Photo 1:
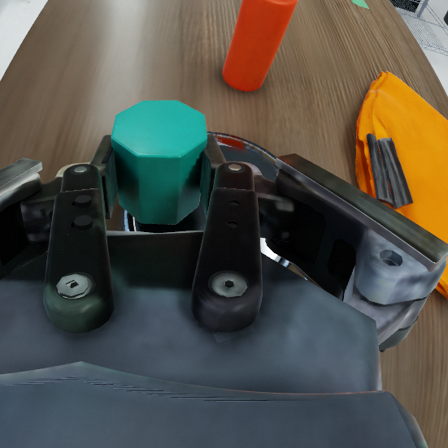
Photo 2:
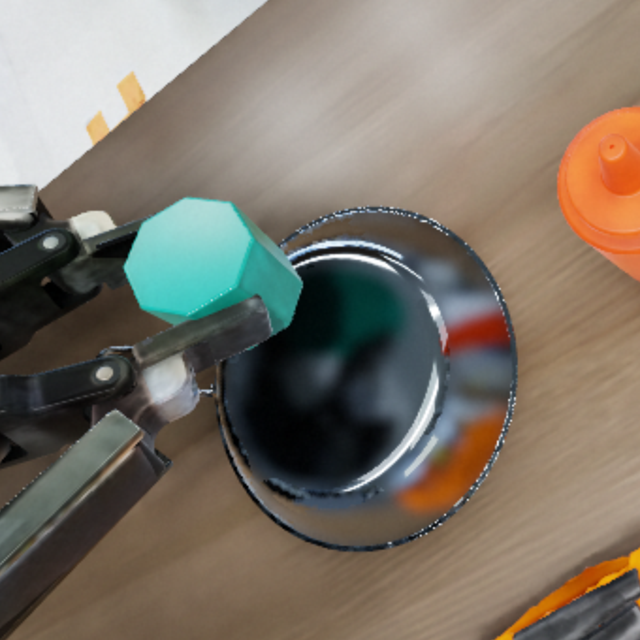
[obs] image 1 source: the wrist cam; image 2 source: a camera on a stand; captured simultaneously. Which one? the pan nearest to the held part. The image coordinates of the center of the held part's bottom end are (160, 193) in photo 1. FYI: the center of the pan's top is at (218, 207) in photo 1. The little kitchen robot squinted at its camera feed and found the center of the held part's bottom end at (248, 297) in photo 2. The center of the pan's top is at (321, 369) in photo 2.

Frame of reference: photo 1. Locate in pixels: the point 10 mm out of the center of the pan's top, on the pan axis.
(222, 199)
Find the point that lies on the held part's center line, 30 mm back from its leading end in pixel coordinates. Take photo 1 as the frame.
(160, 143)
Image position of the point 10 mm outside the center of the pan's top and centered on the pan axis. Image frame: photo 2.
(305, 368)
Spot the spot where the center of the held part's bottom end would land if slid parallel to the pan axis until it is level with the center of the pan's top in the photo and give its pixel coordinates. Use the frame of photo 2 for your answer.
(281, 304)
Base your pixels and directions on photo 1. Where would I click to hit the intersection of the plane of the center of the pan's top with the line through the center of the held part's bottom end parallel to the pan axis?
(159, 208)
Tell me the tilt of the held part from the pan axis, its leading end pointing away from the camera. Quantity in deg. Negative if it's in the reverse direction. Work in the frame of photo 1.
-15
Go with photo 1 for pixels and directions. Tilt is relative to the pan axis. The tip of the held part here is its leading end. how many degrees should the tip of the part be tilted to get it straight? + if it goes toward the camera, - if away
-15°
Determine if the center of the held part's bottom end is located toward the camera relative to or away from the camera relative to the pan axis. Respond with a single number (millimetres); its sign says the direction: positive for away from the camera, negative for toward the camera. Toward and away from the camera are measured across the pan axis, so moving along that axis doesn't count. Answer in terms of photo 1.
-8
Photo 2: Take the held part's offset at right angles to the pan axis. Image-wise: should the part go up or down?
Down
